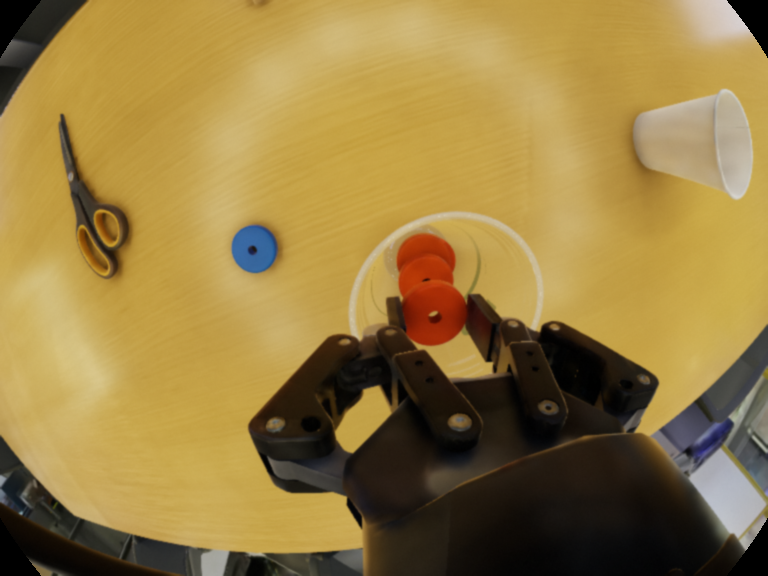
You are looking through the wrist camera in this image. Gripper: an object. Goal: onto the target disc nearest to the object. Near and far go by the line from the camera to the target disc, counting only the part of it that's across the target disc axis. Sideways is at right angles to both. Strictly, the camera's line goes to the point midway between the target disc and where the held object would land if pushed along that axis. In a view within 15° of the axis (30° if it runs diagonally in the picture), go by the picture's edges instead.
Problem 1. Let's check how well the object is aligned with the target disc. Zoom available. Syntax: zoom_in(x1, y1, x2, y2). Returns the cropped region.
zoom_in(380, 230, 500, 350)
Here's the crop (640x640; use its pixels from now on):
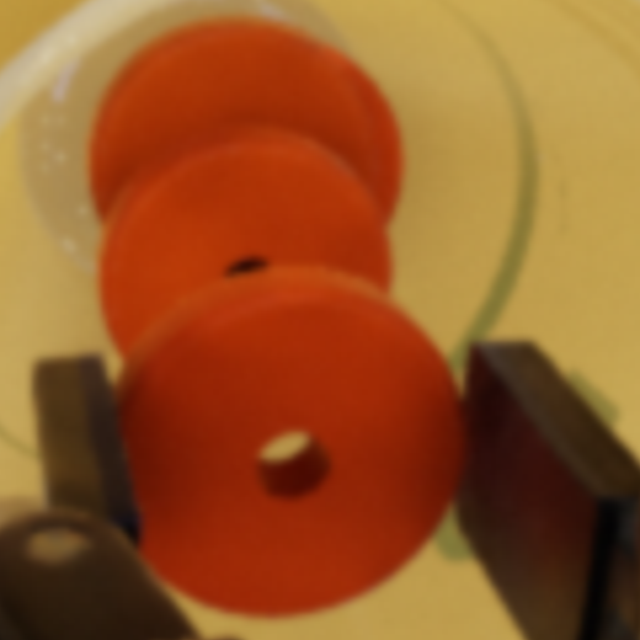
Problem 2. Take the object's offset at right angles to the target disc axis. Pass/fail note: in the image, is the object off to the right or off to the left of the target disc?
Off to the left
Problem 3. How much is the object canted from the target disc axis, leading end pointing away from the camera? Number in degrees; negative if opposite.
0
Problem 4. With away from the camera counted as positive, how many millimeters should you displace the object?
-1.4 mm
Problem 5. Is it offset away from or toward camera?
Away
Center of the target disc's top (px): (251, 286)
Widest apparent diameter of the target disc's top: 296 px
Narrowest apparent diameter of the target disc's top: 271 px
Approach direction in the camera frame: [-0.05, -0.35, 0.93]
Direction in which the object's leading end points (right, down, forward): [-0.05, -0.36, 0.93]
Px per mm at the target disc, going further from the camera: 7.3
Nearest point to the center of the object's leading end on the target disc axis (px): (309, 398)
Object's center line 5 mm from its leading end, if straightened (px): (285, 448)
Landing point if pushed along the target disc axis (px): (223, 312)
